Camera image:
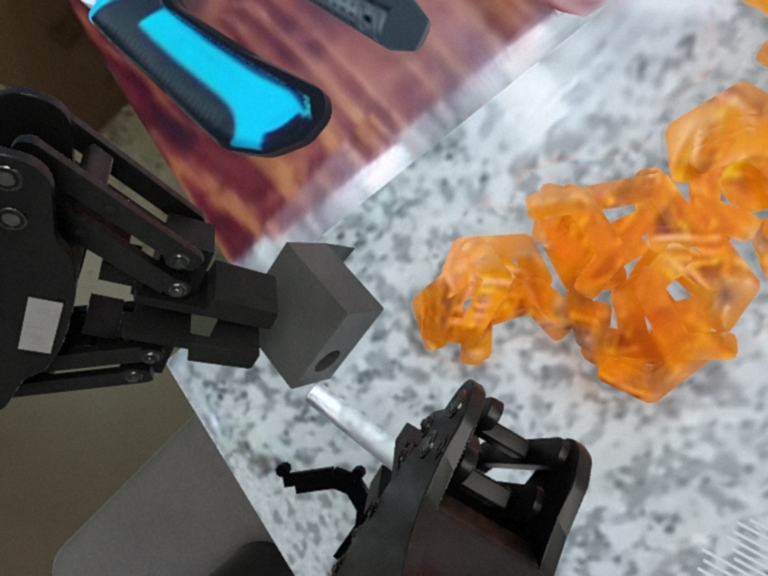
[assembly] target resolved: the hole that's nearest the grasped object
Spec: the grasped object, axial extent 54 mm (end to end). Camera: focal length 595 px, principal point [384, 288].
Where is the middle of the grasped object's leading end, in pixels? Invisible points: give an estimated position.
[314, 392]

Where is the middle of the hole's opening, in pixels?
[327, 361]

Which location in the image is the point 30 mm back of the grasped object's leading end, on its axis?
[387, 450]

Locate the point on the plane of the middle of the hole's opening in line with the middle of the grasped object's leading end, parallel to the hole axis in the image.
[304, 380]

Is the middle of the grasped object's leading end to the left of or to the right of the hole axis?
left

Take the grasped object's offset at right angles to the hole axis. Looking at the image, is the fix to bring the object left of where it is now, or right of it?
The fix is to bring it right.

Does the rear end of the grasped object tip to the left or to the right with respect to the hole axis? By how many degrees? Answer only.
right, 13.2°

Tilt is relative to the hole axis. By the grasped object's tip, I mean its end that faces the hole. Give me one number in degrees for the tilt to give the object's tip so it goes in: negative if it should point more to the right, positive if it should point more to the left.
-13.2°
